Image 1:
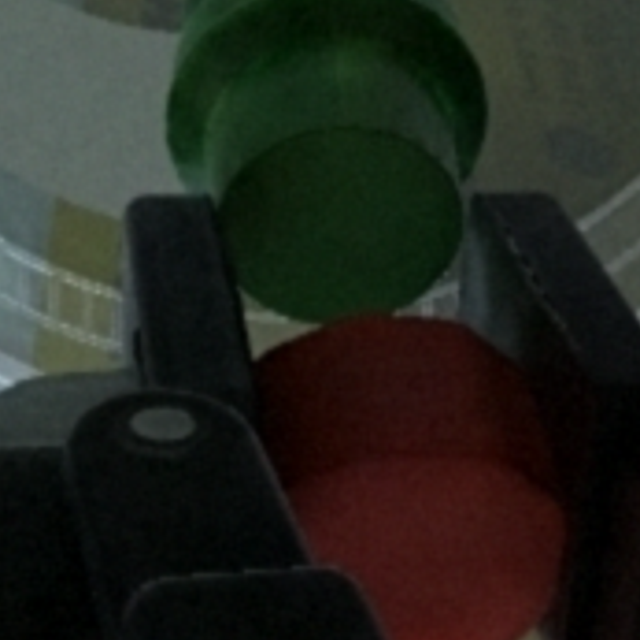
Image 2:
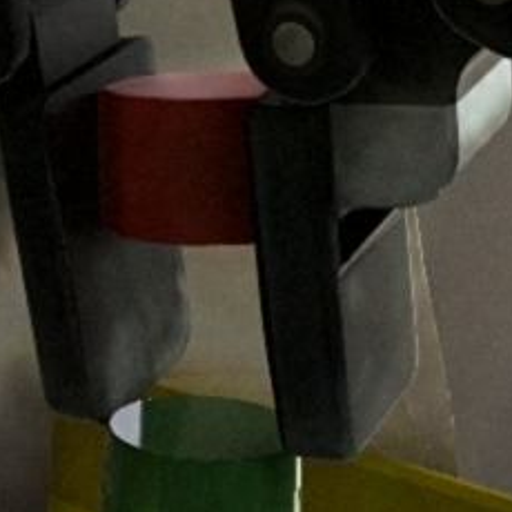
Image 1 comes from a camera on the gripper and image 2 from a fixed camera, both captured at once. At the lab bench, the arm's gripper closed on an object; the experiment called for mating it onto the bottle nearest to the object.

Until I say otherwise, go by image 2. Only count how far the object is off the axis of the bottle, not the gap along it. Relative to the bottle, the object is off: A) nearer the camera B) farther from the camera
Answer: B
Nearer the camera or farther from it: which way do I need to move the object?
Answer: Nearer the camera.
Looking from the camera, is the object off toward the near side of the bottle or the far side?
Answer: Far side
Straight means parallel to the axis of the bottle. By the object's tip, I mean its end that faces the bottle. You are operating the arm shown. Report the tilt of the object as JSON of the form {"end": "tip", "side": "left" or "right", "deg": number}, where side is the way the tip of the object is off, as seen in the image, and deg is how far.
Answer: {"end": "tip", "side": "right", "deg": 5}
